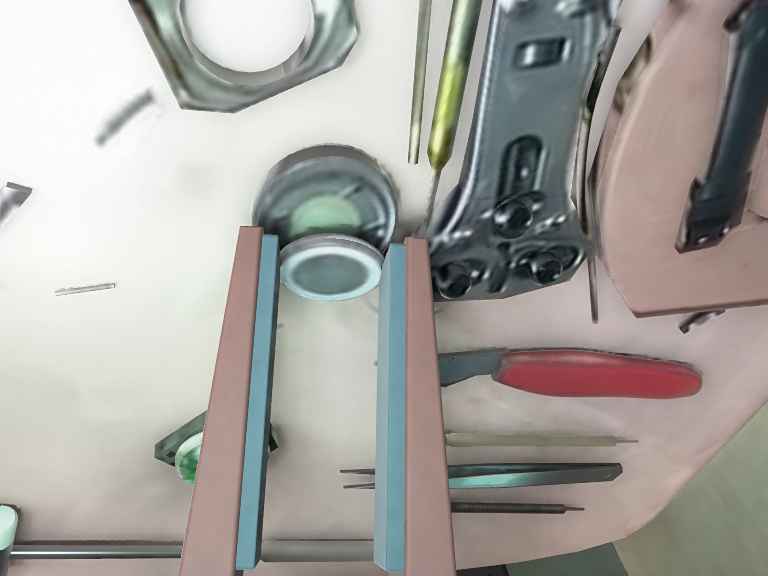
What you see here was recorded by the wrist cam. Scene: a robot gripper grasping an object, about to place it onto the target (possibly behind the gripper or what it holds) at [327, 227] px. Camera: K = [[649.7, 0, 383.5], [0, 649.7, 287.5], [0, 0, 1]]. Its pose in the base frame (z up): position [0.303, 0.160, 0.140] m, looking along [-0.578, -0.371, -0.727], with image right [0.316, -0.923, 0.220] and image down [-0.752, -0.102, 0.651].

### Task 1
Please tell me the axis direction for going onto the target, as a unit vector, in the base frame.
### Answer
[0.00, 0.00, -1.00]
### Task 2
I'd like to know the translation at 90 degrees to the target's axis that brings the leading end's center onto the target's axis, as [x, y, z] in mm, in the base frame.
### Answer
[6.3, 1.9, 0.0]
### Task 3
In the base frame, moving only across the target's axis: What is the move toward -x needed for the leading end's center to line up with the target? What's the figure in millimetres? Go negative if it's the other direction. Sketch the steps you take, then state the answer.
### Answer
Move to the right ≈ 1.2 mm, along [0.46, -0.89, 0.00]
Move away from the viewer ≈ -6.5 mm, along [-0.89, -0.46, 0.00]
x: 1.2 × 0.46 + -6.5 × -0.89 = 6.3 mm
Final answer: -6.3
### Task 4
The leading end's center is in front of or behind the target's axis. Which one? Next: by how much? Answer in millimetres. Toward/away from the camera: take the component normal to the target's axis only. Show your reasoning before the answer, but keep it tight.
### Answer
Leading end at (331,263), target at (327,227)
Gap along the axis ≈ 4.6 mm
Pushed straight on, it lands at (327,250)
Its miss has a component of 23.2 px away from the viewer
Scale that way ≈ 3.59 px/mm
Offset = 23.2 / 3.59 = 6.5 mm
Final answer: 6.5 mm behind
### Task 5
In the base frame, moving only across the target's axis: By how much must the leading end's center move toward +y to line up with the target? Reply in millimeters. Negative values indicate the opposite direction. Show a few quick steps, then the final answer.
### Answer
Move to the right ≈ 1.2 mm, along [0.46, -0.89, 0.00]
Move away from the viewer ≈ -6.5 mm, along [-0.89, -0.46, 0.00]
y: 1.2 × -0.89 + -6.5 × -0.46 = 1.9 mm
Final answer: +1.9
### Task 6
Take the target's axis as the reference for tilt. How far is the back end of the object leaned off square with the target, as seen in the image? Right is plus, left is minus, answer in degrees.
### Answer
-13°
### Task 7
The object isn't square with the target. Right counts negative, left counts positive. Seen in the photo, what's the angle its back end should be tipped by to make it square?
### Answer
-13°
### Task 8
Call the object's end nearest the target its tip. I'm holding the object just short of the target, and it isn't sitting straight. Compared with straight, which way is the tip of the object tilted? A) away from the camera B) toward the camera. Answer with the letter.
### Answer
B
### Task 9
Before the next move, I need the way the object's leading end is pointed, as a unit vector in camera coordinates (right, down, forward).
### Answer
[-0.02, -0.84, 0.54]
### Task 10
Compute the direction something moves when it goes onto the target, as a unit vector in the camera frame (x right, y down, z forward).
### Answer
[-0.22, -0.65, 0.73]
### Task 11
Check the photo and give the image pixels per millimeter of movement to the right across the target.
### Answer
4.6
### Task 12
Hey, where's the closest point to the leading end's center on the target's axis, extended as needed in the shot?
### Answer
(330,239)
